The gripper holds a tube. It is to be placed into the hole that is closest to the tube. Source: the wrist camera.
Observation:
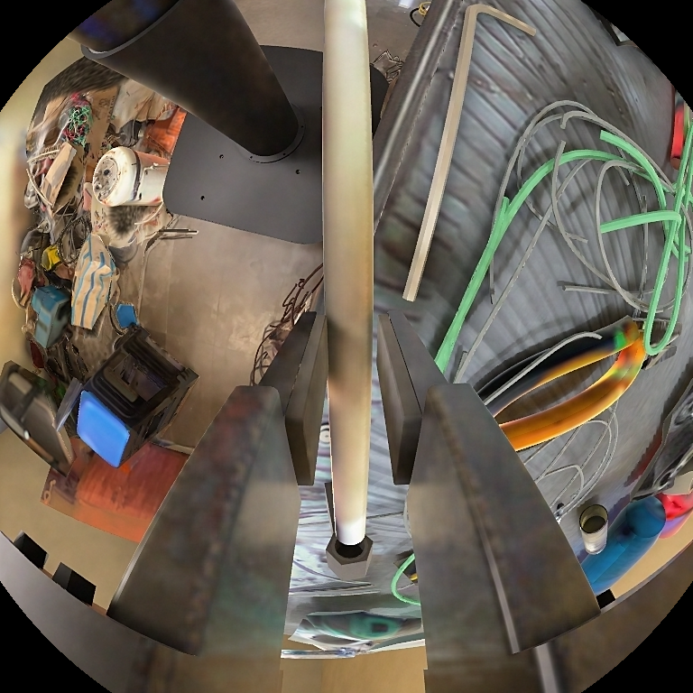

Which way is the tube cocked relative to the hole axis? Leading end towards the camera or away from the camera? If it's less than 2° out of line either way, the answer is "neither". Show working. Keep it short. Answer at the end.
Leading end at [350, 534]
50 mm back along its center line: [350, 465]
If it were straight, that would be at [349, 471]
The difference has a component of 7.0 px away from the camera
At about 1.82 px/mm, that's 7.0 / 1.82 = 3.8 mm
Its back end leans asin(3.8 / 50) = 4° that way, so its leading end points towards the camera
So: towards

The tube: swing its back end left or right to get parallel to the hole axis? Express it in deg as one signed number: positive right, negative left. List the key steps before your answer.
Leading end at [350, 534]
50 mm back along its center line: [350, 465]
If it were straight, that would be at [349, 471]
The difference has a component of 0.2 px right
At about 2.55 px/mm, that's 0.2 / 2.55 = 0.1 mm
Its back end leans asin(0.1 / 50) = 0° that way
So: 0

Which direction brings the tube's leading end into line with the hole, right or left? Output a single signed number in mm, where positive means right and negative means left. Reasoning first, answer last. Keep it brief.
Leading end at [350, 534], hole at [349, 545]
Gap along the axis ≈ 10.8 mm
Pushed straight in, it lands at [350, 543]
Its miss has a component of 0.8 px right
Scale that way ≈ 1.89 px/mm
Offset = 0.8 / 1.89 = 0.4 mm
So: -0.4

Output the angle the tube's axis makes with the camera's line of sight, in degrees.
34°

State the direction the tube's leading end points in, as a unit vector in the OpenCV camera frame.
[0.01, 0.95, 0.32]

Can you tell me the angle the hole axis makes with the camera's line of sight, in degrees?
27°
